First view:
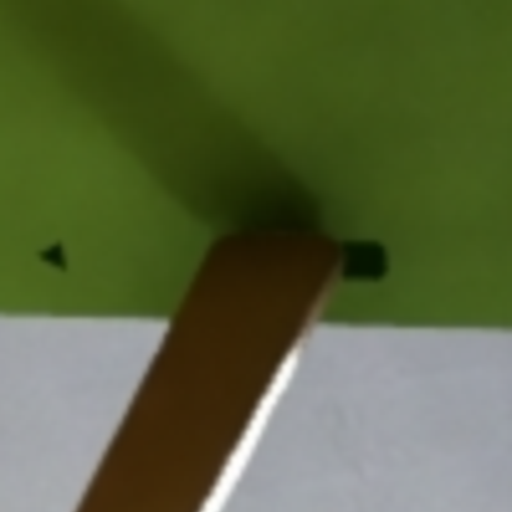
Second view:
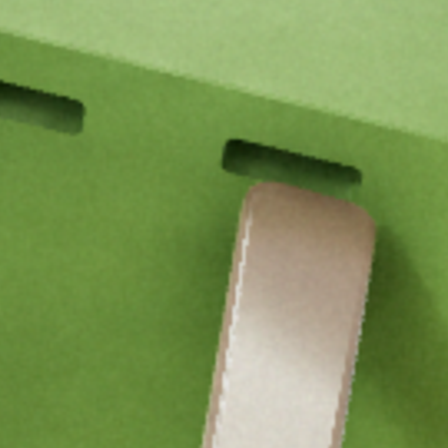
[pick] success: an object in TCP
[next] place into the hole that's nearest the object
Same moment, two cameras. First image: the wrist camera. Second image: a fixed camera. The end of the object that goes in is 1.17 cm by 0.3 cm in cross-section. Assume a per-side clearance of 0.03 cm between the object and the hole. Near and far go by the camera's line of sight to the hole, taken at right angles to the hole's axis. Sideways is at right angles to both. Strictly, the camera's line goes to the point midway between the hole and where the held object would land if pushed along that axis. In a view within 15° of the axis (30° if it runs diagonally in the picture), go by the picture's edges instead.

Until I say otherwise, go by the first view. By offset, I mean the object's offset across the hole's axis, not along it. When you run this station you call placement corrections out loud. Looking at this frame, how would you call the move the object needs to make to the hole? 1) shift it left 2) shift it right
2
